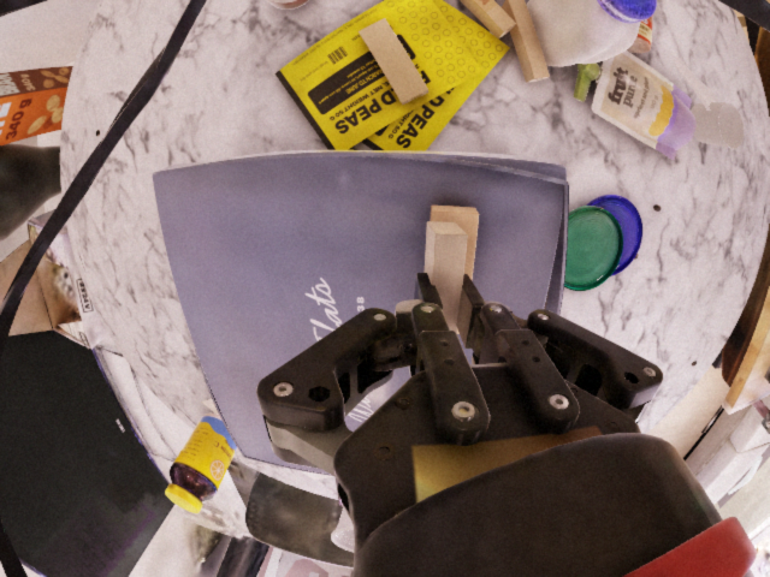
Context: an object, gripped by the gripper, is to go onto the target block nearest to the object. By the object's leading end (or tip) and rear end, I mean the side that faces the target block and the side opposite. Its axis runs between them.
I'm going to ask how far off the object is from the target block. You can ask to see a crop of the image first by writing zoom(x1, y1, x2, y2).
zoom(250, 150, 510, 410)
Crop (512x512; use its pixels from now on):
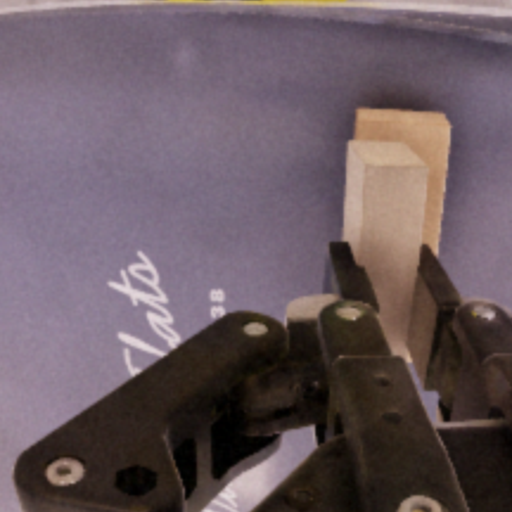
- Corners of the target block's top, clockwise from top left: x=355, y=117, x=452, y=123, x=423, y=364, x=340, y=360
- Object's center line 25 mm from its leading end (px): x=383, y=317
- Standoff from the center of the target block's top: 9 mm
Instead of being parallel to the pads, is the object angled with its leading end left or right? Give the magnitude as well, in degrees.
0°
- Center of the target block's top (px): x=393, y=251
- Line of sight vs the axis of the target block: 25°
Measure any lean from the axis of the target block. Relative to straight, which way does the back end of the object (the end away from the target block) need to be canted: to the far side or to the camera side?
Far side
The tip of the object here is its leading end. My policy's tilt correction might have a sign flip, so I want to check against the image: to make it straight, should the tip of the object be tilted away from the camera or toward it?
The tip should be tilted toward the camera.
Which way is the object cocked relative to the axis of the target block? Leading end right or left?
Left
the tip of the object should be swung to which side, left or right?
right
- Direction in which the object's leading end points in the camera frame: [-0.03, -0.39, 0.92]
